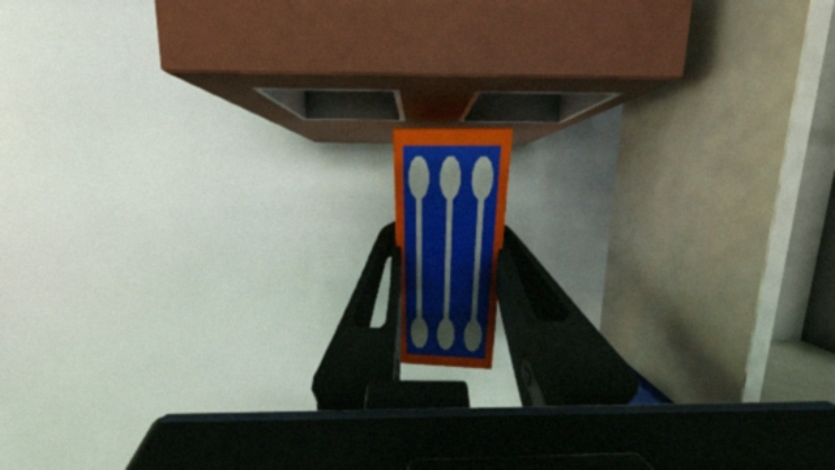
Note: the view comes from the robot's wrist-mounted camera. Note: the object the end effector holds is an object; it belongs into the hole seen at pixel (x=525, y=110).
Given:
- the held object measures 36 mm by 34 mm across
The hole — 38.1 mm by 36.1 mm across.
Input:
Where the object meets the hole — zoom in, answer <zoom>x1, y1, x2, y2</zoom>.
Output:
<zoom>290, 0, 740, 450</zoom>
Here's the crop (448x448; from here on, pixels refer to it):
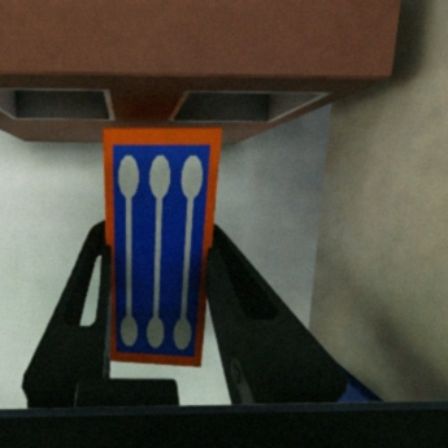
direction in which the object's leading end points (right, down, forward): [0.00, -0.95, -0.31]
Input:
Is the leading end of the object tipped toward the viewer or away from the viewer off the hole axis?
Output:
toward
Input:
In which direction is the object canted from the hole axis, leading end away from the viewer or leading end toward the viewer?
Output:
toward
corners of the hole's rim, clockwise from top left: (190, 92), (323, 94), (267, 121), (172, 120)
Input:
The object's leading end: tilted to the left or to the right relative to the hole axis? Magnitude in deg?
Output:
right, 1°
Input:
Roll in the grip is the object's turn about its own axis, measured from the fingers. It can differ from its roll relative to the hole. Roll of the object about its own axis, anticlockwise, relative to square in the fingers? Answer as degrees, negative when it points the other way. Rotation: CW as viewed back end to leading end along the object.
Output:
7
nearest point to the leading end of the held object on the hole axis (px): (234, 127)
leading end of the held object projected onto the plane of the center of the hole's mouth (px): (161, 109)
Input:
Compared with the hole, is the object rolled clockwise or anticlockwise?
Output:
anticlockwise
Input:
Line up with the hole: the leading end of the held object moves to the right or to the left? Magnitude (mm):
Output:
right, 25.0 mm
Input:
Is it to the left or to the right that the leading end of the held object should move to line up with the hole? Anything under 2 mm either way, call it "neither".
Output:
right
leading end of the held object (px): (161, 128)
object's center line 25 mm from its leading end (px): (159, 197)
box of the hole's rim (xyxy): [172, 92, 323, 121]
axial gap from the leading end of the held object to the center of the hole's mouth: 6.1 mm
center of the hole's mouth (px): (235, 109)
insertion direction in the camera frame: [0.01, -0.99, -0.14]
